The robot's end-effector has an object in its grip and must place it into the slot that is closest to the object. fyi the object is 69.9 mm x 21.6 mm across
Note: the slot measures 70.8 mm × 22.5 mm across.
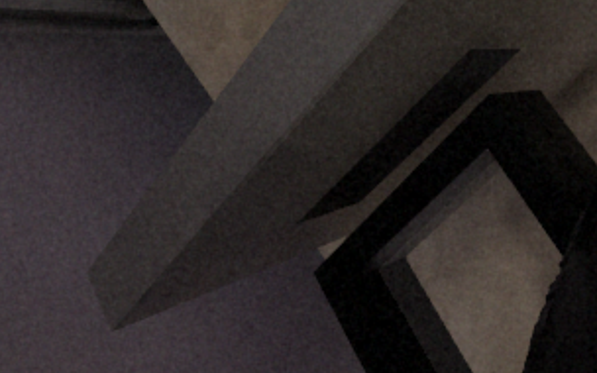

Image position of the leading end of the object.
[422, 183]
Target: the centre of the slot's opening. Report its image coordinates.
[405, 139]
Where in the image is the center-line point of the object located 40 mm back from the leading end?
[517, 333]
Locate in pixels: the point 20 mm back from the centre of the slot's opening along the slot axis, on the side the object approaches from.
[447, 206]
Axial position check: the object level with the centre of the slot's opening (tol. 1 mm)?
No
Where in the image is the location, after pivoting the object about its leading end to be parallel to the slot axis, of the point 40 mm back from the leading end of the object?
[516, 333]
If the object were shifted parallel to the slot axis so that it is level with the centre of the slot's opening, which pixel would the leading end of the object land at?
[396, 141]
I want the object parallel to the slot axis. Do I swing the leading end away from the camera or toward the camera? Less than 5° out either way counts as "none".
none
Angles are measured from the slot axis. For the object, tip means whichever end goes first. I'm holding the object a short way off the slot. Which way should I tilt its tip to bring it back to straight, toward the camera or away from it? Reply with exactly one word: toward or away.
toward
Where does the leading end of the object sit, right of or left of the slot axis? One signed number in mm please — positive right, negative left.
-2
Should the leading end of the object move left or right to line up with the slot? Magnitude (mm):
Right, 2 mm
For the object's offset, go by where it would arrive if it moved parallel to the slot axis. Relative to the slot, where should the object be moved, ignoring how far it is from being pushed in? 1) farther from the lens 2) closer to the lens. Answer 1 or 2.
1
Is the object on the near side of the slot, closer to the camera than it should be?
Yes
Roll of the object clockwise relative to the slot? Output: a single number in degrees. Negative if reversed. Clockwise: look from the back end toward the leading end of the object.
0
